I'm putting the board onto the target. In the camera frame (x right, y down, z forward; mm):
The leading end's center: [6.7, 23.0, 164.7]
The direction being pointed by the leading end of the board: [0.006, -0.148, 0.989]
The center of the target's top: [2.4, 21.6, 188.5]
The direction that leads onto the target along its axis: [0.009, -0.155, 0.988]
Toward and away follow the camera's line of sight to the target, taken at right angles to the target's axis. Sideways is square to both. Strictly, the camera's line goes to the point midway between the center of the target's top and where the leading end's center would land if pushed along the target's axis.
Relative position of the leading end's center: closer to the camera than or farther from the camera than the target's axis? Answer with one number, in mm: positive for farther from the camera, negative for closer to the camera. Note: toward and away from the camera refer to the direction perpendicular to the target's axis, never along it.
-2.0
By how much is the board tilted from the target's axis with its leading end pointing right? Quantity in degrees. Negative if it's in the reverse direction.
0
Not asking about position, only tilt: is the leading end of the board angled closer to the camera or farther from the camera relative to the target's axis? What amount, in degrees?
0 deg
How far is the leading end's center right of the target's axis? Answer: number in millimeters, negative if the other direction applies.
4.6
